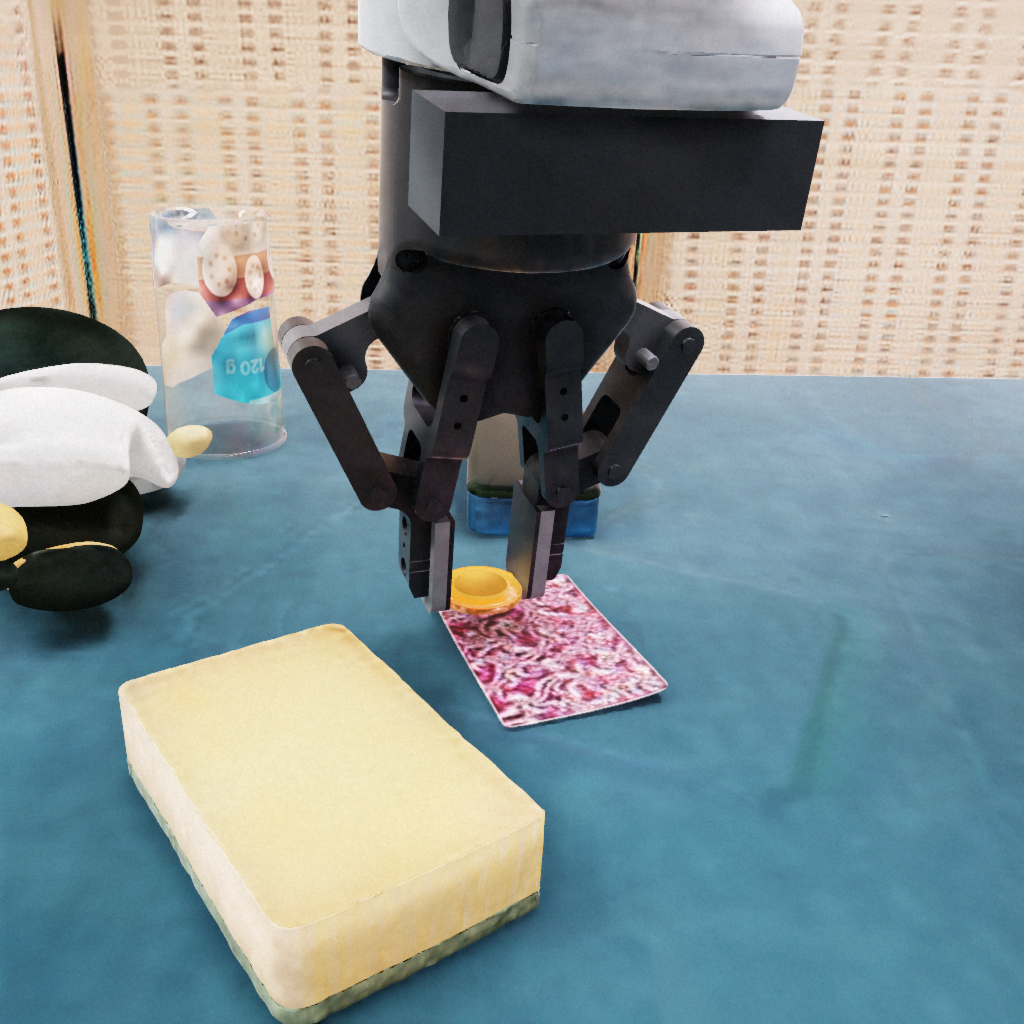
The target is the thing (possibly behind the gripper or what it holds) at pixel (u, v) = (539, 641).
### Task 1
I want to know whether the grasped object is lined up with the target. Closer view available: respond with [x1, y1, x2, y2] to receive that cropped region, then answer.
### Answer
[180, 250, 730, 800]
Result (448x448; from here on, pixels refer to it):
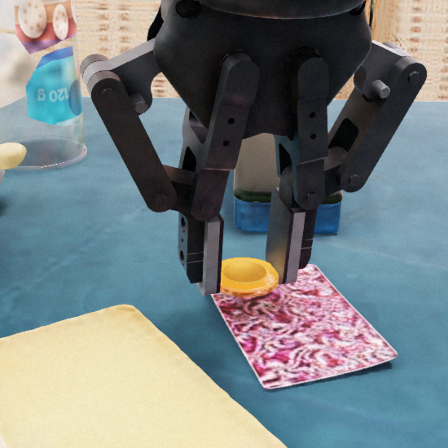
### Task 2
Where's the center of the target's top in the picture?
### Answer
[292, 318]
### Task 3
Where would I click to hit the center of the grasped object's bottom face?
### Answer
[244, 282]
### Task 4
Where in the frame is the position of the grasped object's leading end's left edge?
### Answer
[210, 280]
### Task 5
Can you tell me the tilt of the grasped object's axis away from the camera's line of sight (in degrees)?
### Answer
61 degrees
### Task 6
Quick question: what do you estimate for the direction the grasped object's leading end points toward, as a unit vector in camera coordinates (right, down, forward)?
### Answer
[-0.04, 0.91, 0.41]
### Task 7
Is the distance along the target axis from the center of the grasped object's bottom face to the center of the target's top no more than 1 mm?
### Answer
no
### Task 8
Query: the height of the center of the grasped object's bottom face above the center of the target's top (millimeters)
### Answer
12.2 mm
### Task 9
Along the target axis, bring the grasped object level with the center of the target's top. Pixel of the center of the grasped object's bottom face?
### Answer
[243, 307]
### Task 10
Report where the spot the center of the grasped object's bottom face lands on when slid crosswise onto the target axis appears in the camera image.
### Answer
[293, 293]
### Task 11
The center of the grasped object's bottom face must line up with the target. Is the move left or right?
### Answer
right
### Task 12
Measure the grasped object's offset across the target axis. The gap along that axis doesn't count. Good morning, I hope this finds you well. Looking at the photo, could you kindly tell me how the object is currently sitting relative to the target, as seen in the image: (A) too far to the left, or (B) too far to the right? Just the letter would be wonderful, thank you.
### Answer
A
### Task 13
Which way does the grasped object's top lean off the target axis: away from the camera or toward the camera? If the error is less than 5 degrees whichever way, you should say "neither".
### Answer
neither
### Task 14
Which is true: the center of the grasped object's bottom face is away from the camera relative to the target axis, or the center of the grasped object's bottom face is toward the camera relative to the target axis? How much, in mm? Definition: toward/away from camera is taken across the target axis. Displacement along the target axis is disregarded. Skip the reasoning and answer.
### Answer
away, 8.6 mm
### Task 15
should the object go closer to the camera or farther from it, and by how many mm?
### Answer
closer to the camera, 8.6 mm
